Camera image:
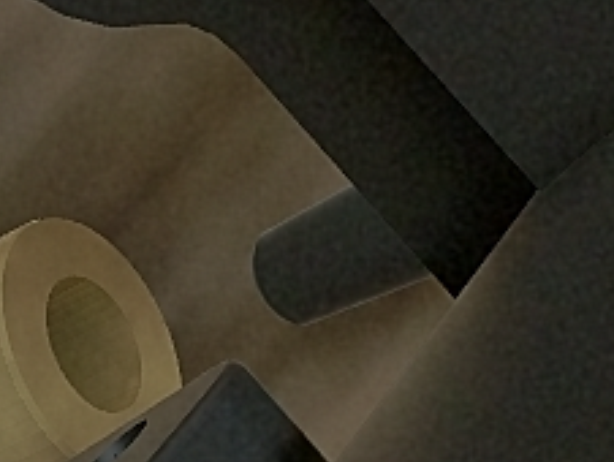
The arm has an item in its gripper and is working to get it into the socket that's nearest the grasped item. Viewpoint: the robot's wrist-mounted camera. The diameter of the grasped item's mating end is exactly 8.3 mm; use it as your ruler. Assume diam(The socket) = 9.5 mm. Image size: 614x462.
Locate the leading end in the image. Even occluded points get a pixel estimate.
(273, 284)
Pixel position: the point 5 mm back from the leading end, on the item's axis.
(334, 254)
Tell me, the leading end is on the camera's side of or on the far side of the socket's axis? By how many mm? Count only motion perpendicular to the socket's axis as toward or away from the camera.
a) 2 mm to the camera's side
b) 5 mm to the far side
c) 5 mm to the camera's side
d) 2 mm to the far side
b
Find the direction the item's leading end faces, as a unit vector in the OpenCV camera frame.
[-0.76, 0.49, 0.43]
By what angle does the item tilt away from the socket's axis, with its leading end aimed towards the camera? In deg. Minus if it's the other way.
4
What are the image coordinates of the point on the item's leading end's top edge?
(251, 237)
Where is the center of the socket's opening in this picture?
(94, 343)
